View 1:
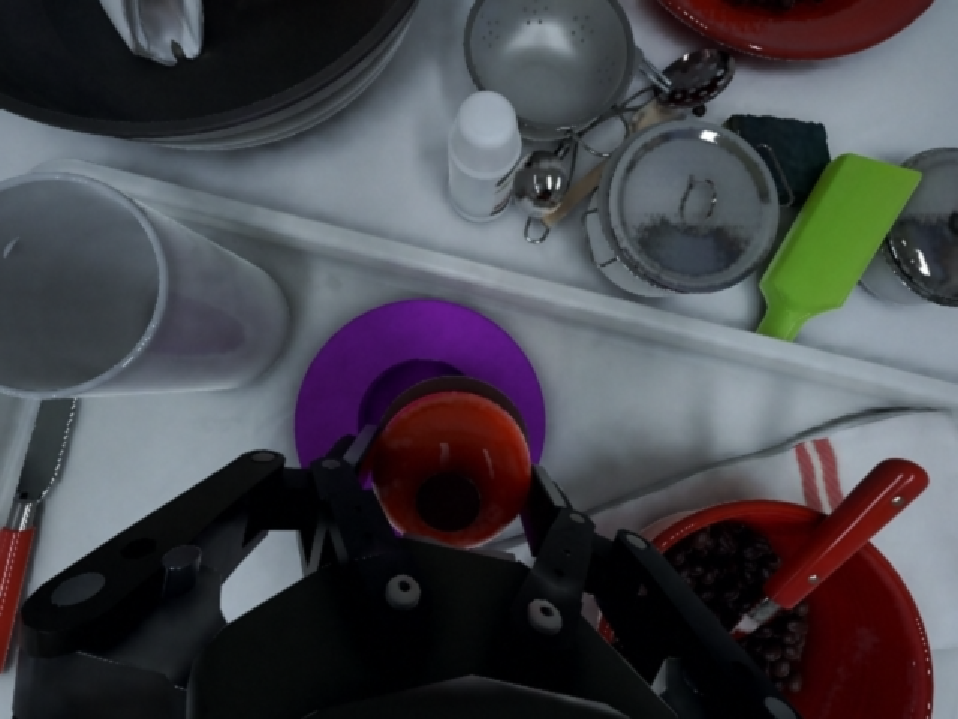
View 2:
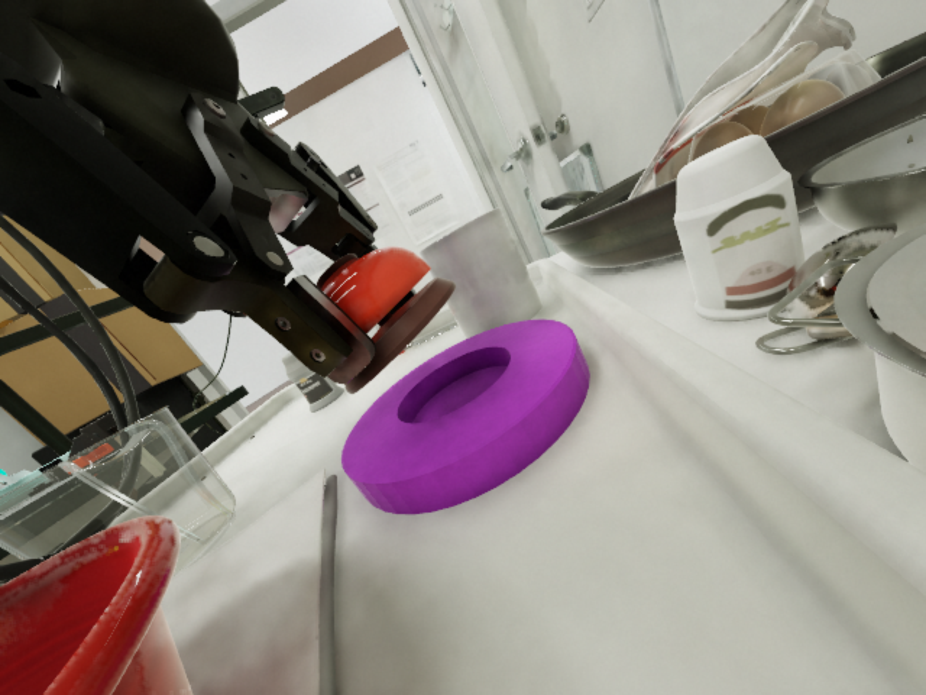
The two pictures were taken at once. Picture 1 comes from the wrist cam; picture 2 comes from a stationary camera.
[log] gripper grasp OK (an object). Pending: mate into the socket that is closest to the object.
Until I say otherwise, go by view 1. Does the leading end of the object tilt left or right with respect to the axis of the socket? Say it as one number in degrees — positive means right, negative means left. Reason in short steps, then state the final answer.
Leading end at (453, 449)
30 mm back along its center line: (450, 485)
If it were straight, that would be at (452, 464)
The difference has a component of 1.2 px left
At about 2.61 px/mm, that's 1.2 / 2.61 = 0.5 mm
Its tail end leans asin(0.5 / 30) = 1° that way, so its leading end points right
Answer: +1
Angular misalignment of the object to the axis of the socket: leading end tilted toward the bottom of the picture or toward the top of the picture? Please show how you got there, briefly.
Leading end at (453, 449)
30 mm back along its center line: (450, 485)
If it were straight, that would be at (452, 464)
The difference has a component of 21.7 px toward the bottom of the picture
At about 2.64 px/mm, that's 21.7 / 2.64 = 8.2 mm
Its tail end leans asin(8.2 / 30) = 16° that way, so its leading end points toward the top of the picture
Answer: up
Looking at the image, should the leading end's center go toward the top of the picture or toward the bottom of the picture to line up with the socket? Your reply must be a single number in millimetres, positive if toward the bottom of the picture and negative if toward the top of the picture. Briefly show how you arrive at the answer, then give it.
Leading end at (453, 449), socket at (422, 422)
Gap along the axis ≈ 38.2 mm
Pushed straight in, it lands at (455, 435)
Its miss has a component of 13.4 px toward the bottom of the picture
Scale that way ≈ 1.77 px/mm
Offset = 13.4 / 1.77 = 7.6 mm
Answer: -7.6
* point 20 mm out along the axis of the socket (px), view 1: (417, 427)
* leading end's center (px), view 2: (404, 338)
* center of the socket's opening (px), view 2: (452, 381)
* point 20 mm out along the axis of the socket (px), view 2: (435, 352)
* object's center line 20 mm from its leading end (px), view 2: (373, 309)
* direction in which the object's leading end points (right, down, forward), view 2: [0.69, 0.68, 0.25]
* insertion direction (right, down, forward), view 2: [0.47, 0.84, 0.28]
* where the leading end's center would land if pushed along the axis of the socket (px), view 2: (442, 400)
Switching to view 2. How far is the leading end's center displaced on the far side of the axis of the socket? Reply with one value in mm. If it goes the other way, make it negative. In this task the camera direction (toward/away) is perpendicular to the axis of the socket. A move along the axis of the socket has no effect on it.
-17.5
